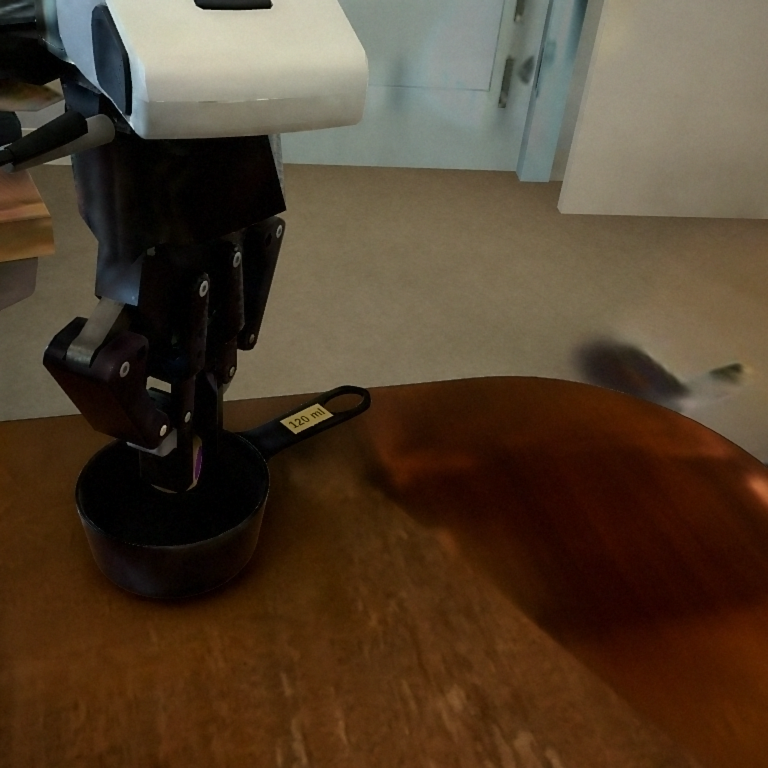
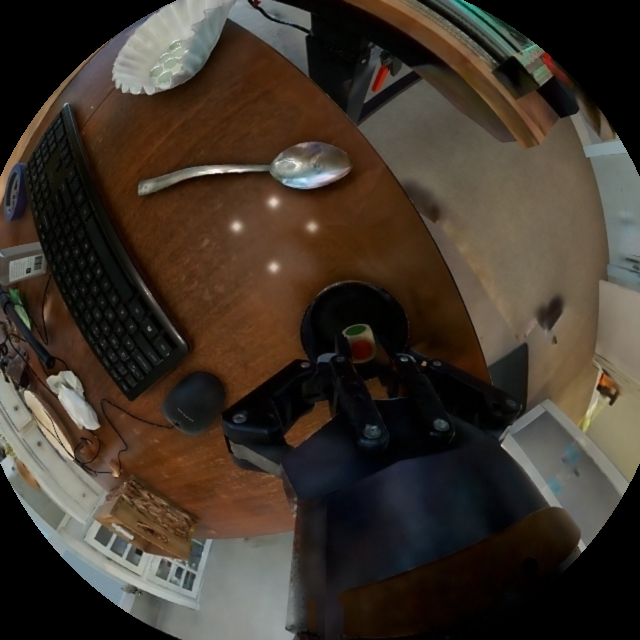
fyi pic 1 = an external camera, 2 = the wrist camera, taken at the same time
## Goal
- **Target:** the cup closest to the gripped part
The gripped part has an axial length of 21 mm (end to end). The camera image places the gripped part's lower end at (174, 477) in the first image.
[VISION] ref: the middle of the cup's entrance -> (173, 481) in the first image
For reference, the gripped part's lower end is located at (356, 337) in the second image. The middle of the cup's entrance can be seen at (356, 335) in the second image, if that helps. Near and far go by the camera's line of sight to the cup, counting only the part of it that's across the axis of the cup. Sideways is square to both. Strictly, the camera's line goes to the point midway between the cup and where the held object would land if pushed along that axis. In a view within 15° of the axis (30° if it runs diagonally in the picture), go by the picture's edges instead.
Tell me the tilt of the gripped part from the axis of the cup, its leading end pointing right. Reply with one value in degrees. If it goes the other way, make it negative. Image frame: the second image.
0.6
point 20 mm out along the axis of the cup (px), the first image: (172, 446)
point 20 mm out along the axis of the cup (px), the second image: (360, 347)
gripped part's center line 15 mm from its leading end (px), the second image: (359, 345)
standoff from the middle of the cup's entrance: 1.8 mm
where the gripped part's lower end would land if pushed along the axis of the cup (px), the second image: (356, 336)
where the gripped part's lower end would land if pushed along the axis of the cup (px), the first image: (174, 480)
